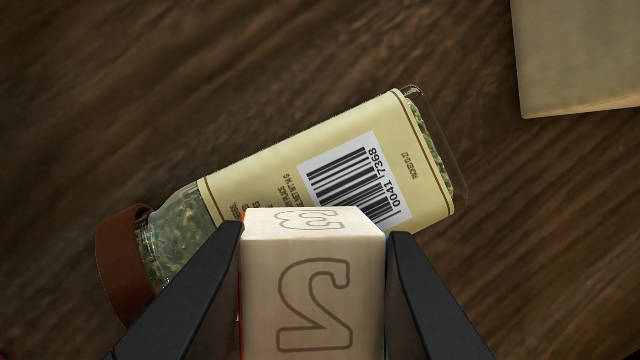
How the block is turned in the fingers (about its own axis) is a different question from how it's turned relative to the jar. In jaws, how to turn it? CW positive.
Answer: +4°
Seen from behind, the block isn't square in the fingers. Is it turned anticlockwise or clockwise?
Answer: anticlockwise
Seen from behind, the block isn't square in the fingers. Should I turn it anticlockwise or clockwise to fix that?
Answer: clockwise
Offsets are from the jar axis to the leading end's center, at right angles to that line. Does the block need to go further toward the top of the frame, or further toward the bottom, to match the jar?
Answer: Further toward the top
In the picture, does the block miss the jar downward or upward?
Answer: It misses downward in the picture.
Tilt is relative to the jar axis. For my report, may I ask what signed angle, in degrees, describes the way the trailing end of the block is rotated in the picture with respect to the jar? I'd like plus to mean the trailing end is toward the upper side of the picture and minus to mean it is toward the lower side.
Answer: -7°
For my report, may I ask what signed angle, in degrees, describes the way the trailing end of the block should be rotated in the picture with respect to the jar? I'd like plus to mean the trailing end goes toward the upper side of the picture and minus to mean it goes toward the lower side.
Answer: +7°
